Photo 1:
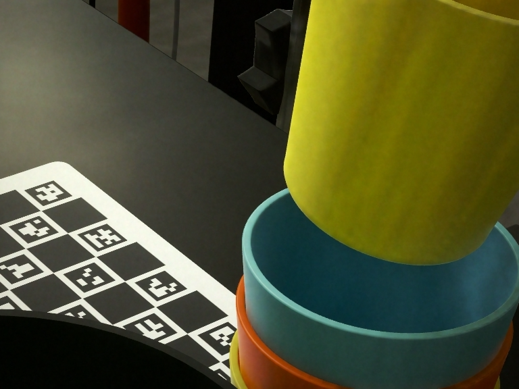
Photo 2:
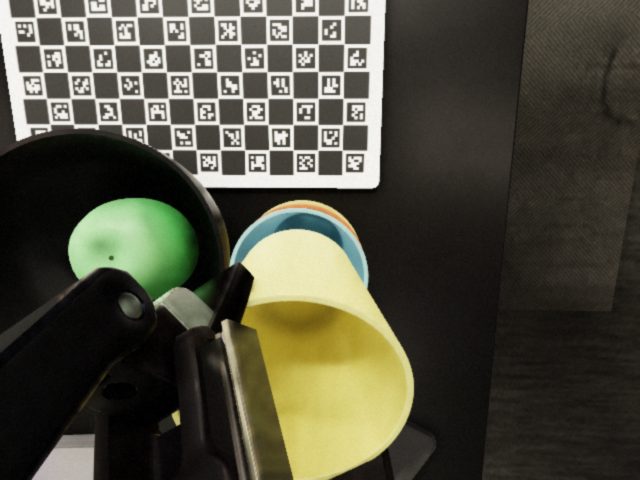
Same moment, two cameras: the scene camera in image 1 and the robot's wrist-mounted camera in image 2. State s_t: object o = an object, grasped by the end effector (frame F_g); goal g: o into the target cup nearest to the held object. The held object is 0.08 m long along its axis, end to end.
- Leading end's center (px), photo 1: (385, 196)
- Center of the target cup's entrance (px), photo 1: (384, 250)
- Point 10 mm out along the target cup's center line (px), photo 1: (389, 219)
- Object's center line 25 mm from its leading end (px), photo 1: (414, 122)
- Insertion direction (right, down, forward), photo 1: [-0.08, 0.84, 0.53]
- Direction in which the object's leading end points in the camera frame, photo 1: [-0.25, 0.76, 0.60]
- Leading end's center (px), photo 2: (297, 280)
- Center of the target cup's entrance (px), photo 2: (298, 277)
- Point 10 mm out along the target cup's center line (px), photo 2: (296, 283)
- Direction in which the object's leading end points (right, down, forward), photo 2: [-0.03, -0.38, 0.93]
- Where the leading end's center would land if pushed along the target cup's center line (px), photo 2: (299, 272)
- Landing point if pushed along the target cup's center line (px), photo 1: (378, 243)
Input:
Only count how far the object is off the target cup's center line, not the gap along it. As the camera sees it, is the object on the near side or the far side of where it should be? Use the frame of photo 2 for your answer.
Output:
the near side
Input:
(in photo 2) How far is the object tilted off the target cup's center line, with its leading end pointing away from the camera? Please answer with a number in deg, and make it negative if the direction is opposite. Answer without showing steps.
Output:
-9
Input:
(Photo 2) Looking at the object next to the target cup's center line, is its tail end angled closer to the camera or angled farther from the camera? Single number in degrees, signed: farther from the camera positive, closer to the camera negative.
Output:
9
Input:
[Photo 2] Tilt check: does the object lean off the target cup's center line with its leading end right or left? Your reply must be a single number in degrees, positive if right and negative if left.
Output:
-7
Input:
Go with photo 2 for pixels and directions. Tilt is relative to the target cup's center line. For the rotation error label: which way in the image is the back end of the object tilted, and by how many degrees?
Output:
Right, 7°
